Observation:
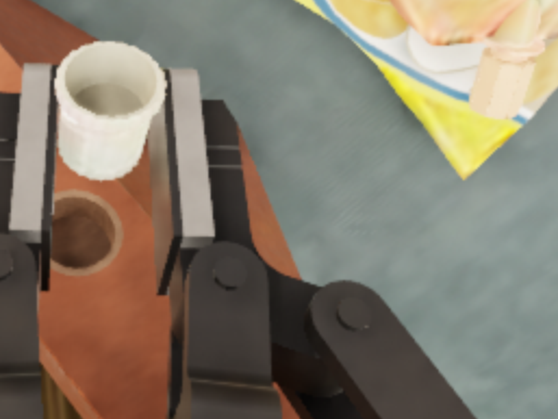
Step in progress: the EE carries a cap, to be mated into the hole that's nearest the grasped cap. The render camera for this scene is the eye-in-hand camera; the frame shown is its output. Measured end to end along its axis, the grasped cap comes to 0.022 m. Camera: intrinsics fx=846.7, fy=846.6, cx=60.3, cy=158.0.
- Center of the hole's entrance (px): [76, 231]
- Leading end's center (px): [99, 150]
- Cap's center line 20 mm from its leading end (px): [106, 85]
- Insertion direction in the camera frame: [-0.02, 0.44, 0.90]
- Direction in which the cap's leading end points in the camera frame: [-0.03, 0.58, 0.82]
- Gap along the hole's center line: 34.9 mm
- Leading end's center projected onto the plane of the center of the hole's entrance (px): [90, 216]
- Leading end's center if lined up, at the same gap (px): [82, 168]

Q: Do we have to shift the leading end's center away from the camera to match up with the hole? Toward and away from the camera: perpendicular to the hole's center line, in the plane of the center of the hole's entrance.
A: No

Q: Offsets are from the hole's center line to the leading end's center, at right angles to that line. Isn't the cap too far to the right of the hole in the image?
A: Yes

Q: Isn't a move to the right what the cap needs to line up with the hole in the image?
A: No

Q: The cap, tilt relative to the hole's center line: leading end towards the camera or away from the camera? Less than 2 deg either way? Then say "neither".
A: Towards
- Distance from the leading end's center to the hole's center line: 5.2 mm
